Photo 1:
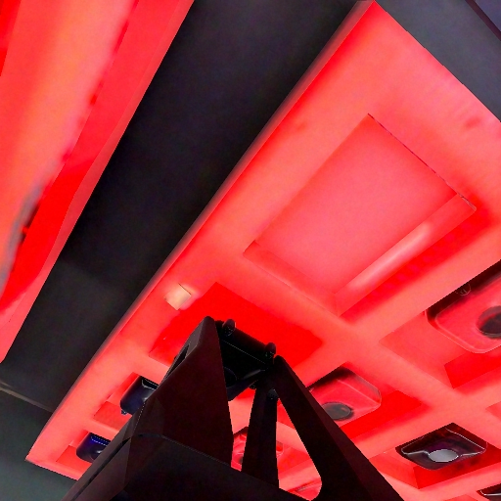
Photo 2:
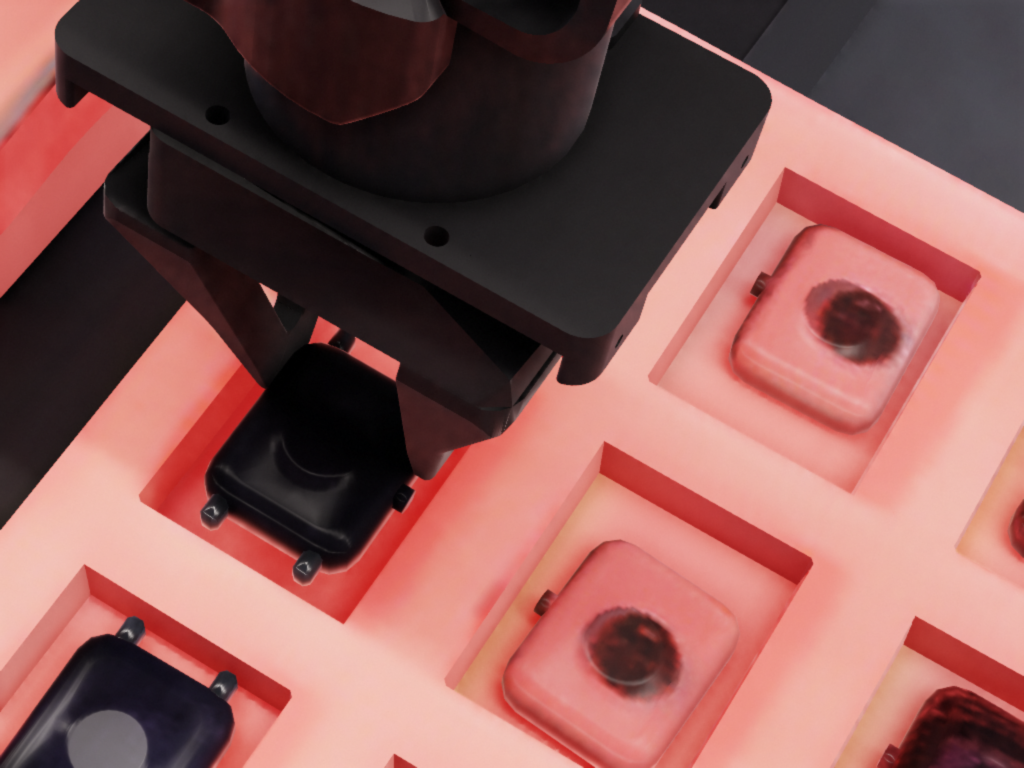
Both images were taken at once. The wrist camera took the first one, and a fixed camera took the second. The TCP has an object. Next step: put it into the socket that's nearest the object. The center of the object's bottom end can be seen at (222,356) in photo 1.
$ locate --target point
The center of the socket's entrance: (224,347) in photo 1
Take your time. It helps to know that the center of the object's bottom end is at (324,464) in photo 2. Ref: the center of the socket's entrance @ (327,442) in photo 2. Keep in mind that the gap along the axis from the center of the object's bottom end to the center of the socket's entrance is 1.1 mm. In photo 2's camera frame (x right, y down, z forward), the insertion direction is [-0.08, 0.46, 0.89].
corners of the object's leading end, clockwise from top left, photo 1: (214,313), (280,350), (228,392), (168,362)
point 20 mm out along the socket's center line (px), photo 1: (216,386)
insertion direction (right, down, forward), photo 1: [0.10, -0.56, 0.82]
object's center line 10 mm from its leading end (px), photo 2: (325,441)
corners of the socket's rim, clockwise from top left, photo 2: (313,271), (512,389), (342,628), (134,499)
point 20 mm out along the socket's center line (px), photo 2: (328,397)
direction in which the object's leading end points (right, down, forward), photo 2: [-0.09, 0.48, 0.88]
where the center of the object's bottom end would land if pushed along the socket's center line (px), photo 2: (324,466)
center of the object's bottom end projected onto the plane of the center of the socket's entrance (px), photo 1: (222,354)

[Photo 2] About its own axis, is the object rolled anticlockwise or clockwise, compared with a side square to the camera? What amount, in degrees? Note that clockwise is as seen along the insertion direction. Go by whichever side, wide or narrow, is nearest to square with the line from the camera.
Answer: clockwise, 31°

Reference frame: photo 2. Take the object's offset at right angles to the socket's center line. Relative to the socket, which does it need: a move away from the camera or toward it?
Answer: away

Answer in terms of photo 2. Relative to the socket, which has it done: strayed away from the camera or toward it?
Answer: toward

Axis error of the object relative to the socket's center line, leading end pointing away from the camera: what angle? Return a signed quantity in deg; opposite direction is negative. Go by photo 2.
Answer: -1

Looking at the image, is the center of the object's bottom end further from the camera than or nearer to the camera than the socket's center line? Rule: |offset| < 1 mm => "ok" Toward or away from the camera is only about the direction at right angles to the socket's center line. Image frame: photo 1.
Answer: further
